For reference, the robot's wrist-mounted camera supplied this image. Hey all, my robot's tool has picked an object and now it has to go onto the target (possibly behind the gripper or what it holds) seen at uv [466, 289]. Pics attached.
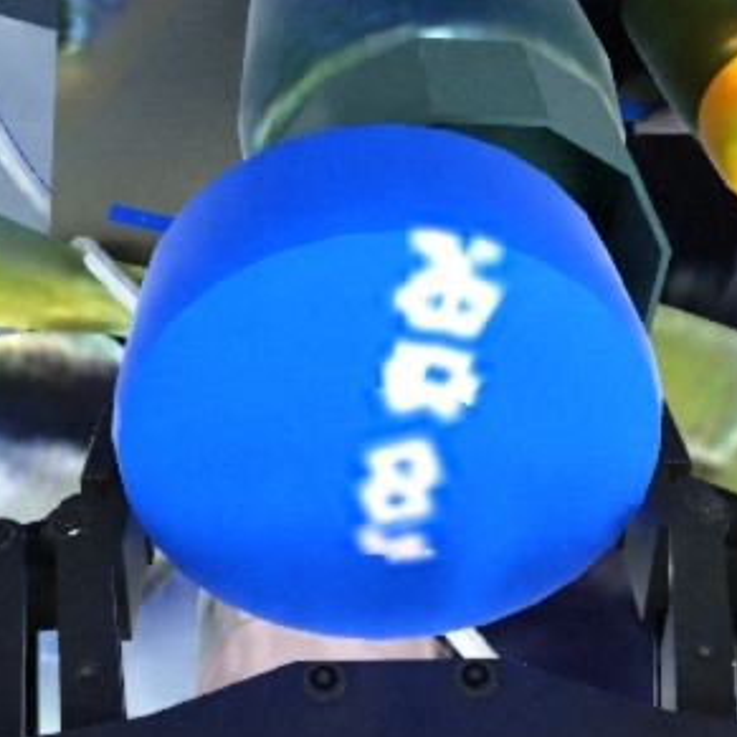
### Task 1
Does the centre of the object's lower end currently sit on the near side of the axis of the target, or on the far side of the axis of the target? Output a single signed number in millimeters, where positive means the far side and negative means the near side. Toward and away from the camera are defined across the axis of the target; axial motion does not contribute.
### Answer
-2.0
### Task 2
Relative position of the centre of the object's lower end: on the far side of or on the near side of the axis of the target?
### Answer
Near side
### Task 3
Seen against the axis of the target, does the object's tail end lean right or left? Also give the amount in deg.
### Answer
Left, 0.9°
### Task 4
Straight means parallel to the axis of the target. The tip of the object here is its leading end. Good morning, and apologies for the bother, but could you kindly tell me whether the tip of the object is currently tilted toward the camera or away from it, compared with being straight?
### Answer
Away
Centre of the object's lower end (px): (380, 335)
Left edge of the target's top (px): (262, 319)
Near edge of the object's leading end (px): (343, 122)
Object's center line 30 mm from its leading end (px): (389, 478)
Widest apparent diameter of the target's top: 408 px
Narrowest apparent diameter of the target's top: 315 px
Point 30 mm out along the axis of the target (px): (494, 427)
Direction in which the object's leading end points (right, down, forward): [-0.04, -0.44, 0.90]
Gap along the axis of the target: 10.1 mm
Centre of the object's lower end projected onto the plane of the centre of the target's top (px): (376, 292)
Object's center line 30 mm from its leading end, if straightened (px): (395, 490)
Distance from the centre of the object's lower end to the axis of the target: 14.6 mm
